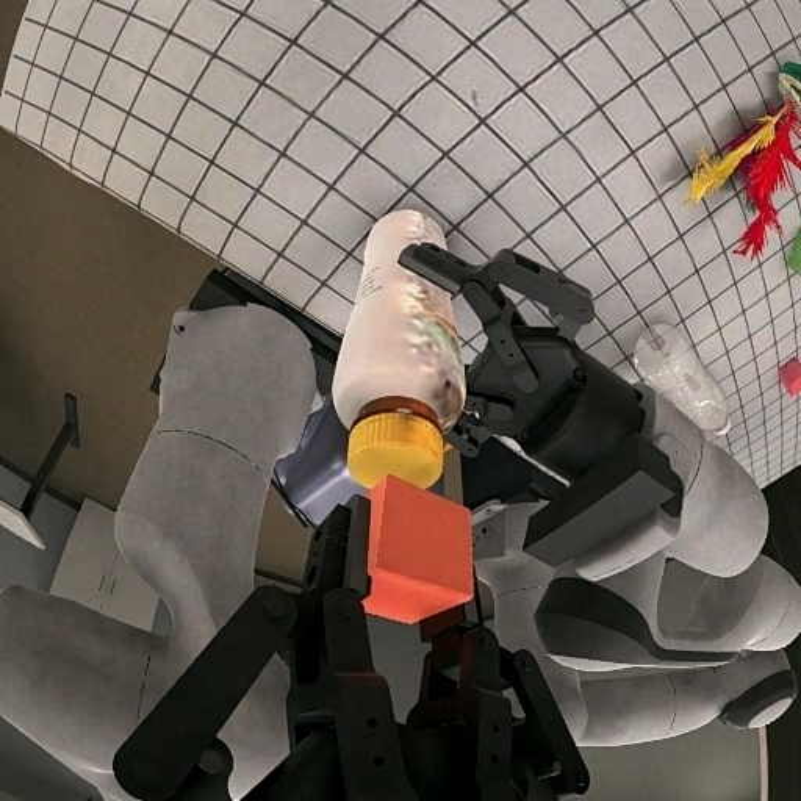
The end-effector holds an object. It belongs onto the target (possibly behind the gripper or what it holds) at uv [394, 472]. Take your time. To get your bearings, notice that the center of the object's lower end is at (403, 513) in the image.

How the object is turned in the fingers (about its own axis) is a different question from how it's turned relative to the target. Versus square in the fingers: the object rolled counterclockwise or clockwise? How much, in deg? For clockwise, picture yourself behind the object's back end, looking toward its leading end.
Counterclockwise, 1°
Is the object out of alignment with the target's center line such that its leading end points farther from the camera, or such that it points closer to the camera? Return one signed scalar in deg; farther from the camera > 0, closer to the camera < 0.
7
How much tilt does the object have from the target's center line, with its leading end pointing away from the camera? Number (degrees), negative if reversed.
7
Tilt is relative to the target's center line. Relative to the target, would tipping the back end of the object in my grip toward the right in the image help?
Yes
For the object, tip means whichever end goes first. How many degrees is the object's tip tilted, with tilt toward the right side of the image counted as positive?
2°
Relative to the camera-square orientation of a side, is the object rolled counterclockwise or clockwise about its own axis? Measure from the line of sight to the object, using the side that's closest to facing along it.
Clockwise
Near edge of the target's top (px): (395, 444)
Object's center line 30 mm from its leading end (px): (397, 588)
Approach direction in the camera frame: [0.04, -0.73, 0.68]
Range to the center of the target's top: 15.6 cm
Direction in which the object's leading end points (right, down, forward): [0.07, -0.64, 0.77]
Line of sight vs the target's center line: 58°
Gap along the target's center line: 19.0 mm
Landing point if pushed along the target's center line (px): (405, 471)
